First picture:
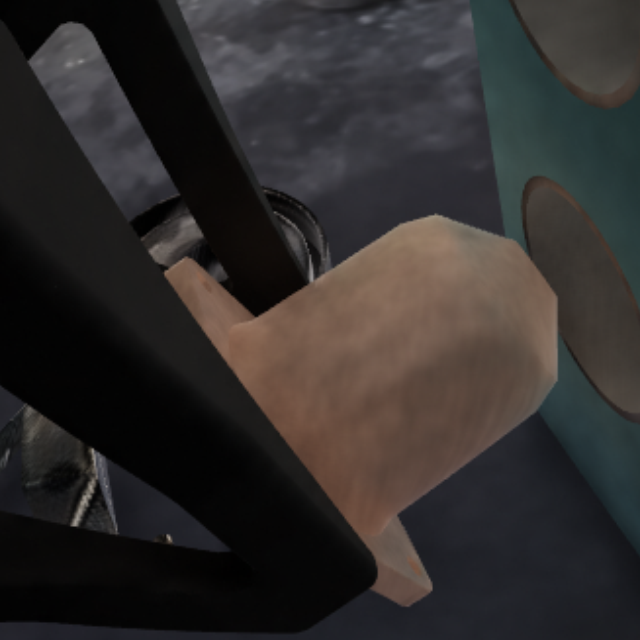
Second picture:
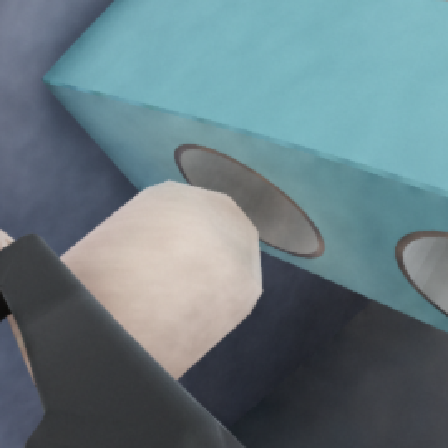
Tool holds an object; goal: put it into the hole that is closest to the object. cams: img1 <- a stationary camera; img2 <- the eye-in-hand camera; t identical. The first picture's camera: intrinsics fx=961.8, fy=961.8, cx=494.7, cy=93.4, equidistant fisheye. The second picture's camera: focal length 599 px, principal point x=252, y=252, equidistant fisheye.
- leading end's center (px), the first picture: x=536, y=269
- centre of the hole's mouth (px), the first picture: x=584, y=302
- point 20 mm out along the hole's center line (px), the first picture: x=448, y=362
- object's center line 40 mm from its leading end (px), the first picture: x=293, y=438
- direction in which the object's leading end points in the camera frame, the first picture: [0.81, -0.58, 0.10]
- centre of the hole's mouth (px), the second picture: x=247, y=204
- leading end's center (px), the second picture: x=241, y=213
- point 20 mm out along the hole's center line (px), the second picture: x=190, y=285
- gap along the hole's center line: 4.2 mm
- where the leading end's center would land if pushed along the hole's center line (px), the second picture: x=254, y=196
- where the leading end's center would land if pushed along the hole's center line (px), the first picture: x=564, y=256
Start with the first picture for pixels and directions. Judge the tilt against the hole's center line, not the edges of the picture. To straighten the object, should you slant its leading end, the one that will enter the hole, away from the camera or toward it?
away
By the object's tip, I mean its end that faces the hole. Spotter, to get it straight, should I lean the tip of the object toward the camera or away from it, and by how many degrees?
Away from the camera, 15°
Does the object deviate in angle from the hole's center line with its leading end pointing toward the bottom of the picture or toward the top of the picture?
up
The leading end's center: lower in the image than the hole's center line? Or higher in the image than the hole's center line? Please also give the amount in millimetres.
higher, 6.6 mm
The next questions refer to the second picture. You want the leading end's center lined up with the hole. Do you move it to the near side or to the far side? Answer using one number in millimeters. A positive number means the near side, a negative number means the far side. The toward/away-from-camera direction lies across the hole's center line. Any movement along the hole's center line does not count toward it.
-6.6
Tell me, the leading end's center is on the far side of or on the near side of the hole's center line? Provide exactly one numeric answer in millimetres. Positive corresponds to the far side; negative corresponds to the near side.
-6.6
